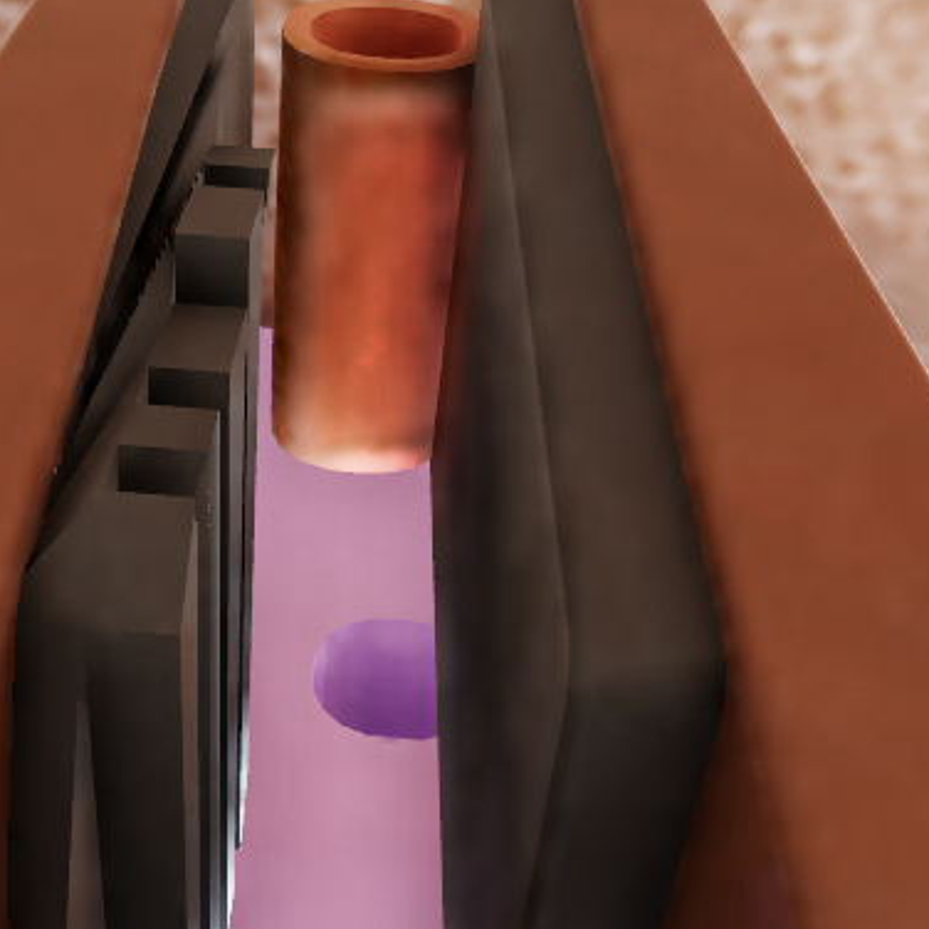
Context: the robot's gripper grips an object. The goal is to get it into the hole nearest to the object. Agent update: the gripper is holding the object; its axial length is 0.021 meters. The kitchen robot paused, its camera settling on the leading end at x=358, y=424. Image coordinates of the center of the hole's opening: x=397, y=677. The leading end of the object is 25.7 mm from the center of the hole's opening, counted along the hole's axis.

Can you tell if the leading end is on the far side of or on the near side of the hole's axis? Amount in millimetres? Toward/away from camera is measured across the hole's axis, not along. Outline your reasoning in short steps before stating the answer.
Leading end at x=358, y=424, hole at x=397, y=677
Gap along the axis ≈ 25.7 mm
Pushed straight in, it lands at x=333, y=740
Its miss has a component of 70.5 px to the near side
Scale that way ≈ 14.05 px/mm
Offset = 70.5 / 14.05 = 5.0 mm
Answer: Near side, 5.0 mm
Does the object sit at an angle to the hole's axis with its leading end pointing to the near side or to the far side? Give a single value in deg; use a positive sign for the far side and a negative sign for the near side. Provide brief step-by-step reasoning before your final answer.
Leading end at x=358, y=424
20 mm back along its center line: x=385, y=46
If it were straight, that would be at x=386, y=65
The difference has a component of 20.0 px to the far side
At about 12.49 px/mm, that's 20.0 / 12.49 = 1.6 mm
Its rear end leans asin(1.6 / 20) = 5° that way, so its leading end points to the near side
Answer: -5
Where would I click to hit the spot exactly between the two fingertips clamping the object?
x=360, y=224
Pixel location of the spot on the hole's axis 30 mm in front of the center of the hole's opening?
x=441, y=297
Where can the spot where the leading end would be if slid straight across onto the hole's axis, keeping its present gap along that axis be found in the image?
x=433, y=363
